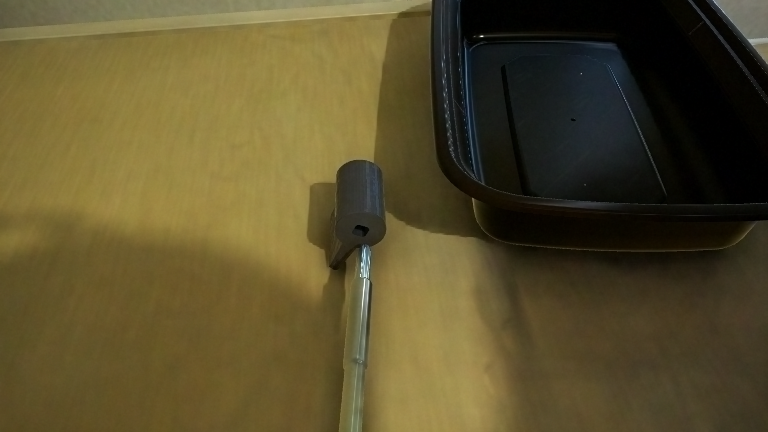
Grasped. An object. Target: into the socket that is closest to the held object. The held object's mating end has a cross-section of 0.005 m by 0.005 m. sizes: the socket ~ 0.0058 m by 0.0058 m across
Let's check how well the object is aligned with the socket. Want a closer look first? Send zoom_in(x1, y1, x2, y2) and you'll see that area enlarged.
zoom_in(290, 200, 400, 310)
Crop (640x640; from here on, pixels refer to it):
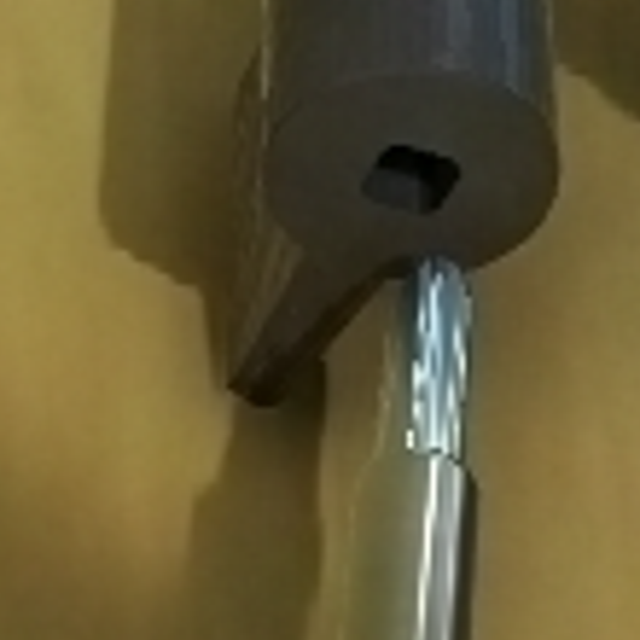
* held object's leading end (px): (435, 254)
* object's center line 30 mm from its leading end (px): (408, 591)
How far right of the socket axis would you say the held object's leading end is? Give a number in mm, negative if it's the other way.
1.5
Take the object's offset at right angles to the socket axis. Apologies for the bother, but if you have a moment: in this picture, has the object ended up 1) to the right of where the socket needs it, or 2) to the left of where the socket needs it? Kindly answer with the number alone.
1
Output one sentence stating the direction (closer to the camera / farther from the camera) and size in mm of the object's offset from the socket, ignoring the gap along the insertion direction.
The object is 4.5 mm farther from the camera.
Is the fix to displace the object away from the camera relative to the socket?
No
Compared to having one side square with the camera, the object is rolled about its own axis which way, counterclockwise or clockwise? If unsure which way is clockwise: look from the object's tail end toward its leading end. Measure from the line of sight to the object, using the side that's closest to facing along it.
clockwise
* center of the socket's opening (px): (411, 180)
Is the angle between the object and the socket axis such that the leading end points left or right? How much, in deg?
right, 4 deg
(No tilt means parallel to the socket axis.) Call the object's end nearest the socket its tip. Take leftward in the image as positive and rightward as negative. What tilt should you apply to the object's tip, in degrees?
4°
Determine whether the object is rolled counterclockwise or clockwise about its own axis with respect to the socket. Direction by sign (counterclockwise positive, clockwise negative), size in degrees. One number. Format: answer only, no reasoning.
4
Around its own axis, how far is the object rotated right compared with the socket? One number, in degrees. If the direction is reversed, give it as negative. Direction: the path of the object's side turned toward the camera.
-4
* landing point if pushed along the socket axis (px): (434, 226)
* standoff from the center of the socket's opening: 2.6 mm
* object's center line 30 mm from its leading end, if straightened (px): (445, 619)
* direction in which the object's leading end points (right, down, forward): [0.03, -0.63, 0.77]
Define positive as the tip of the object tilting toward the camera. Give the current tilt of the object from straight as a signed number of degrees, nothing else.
-5
